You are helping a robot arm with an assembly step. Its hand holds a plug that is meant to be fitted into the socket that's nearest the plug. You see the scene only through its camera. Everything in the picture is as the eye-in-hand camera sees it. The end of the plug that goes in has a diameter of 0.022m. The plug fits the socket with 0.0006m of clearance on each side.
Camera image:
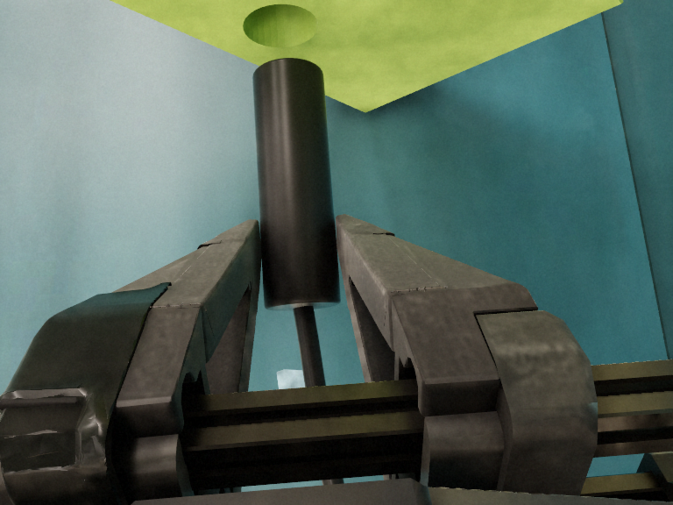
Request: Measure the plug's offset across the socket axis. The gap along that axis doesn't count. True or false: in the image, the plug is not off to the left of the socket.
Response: True
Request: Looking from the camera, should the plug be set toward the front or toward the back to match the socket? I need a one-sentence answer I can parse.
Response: It should be set toward the front.
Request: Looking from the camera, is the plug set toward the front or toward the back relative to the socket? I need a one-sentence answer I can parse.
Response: It is set toward the back.
